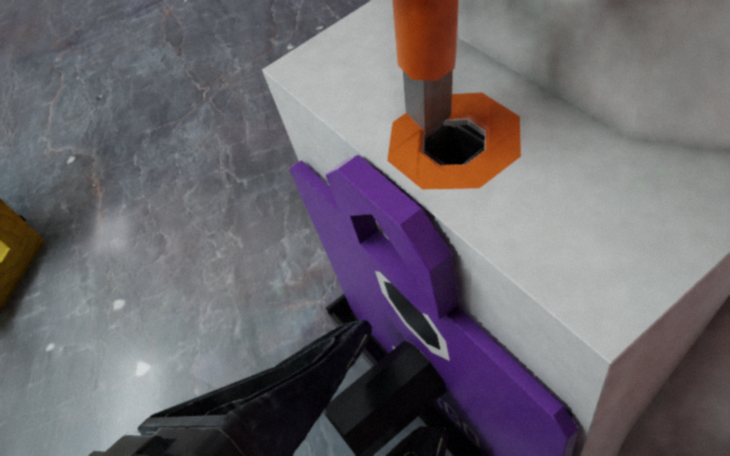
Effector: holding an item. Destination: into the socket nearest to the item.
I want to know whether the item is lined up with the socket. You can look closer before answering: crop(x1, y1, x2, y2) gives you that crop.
crop(300, 10, 480, 190)
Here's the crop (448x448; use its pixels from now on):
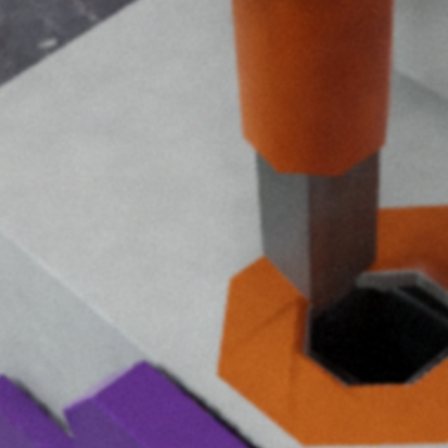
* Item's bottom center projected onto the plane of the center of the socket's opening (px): [325, 311]

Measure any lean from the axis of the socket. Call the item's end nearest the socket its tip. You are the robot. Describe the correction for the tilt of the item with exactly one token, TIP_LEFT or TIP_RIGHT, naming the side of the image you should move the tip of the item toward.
TIP_RIGHT
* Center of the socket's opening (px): [382, 319]
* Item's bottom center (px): [319, 274]

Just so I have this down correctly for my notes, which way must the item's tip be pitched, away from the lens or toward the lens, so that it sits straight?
Toward

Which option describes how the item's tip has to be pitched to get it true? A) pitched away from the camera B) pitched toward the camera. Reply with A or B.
B
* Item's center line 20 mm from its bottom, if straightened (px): [296, 110]
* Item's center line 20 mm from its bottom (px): [317, 136]
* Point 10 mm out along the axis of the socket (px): [374, 245]
